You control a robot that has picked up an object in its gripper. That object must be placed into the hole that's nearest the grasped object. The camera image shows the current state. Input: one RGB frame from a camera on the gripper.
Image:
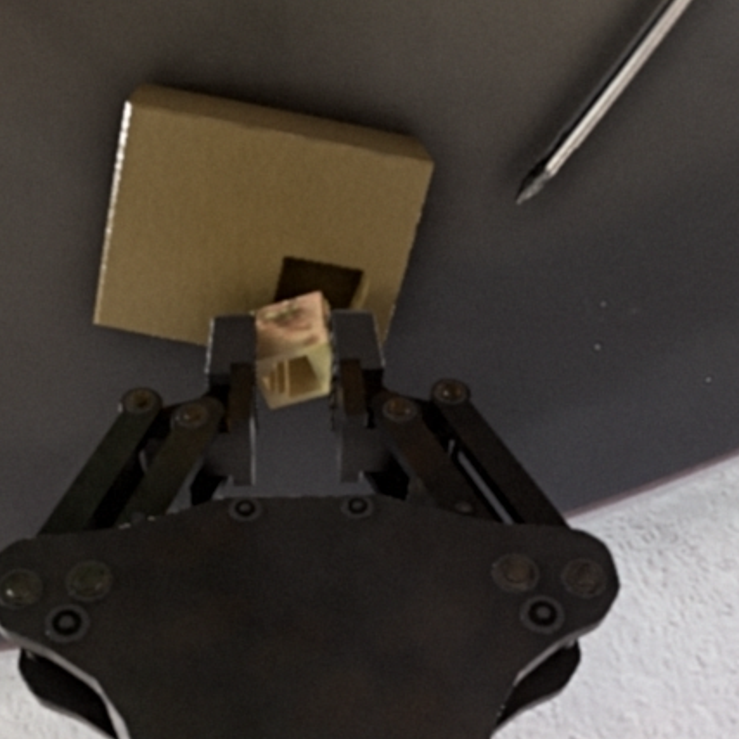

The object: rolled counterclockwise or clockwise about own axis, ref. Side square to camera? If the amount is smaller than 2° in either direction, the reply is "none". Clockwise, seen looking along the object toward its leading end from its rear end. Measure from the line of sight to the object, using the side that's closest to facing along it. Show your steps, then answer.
Across its leading end, its midline runs from (258, 335) to (332, 314)
Square to the camera, that would run from (256, 327) to (334, 322)
So it's rolled about 17° counterclockwise
Answer: Counterclockwise

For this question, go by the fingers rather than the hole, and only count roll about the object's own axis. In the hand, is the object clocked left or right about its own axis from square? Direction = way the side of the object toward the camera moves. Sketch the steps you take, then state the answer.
Across its leading end, its midline runs from (258, 335) to (332, 314)
Square in the fingers, that would run from (256, 326) to (334, 323)
So it's rolled about 19° left
Answer: Left

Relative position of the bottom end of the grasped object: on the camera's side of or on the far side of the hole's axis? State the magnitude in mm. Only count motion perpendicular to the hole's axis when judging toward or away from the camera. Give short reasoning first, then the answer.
Leading end at (295, 325), hole at (320, 295)
Gap along the axis ≈ 4.1 mm
Pushed straight in, it lands at (294, 316)
Its miss has a component of 18.1 px away from the camera
Scale that way ≈ 4.24 px/mm
Offset = 18.1 / 4.24 = 4.3 mm
Answer: Far side, 4.3 mm

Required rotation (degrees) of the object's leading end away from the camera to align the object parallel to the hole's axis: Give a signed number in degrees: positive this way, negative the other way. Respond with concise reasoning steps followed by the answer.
If it were straight, the object would be seen about 27° from end-on
It's seen about 40° from end-on
Its rear end leans 40 - 27 = 13° away from the camera, so its leading end points towards the camera
Answer: 13

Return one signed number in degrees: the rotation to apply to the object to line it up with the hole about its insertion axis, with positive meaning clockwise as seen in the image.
32

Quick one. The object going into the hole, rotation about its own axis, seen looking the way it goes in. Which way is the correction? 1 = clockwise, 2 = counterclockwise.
1

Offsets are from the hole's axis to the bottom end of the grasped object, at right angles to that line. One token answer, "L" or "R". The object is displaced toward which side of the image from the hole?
L

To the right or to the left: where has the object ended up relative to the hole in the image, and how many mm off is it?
To the left, 5.8 mm

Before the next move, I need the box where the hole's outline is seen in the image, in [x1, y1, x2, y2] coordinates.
[270, 256, 368, 332]

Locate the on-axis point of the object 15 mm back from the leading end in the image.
(298, 373)

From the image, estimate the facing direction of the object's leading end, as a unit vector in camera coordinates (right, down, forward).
[-0.02, -0.52, 0.85]

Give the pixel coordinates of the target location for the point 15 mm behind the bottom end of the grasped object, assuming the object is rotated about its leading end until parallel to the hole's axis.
(297, 359)

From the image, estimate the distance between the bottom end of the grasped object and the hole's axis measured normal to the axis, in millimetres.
7.2 mm
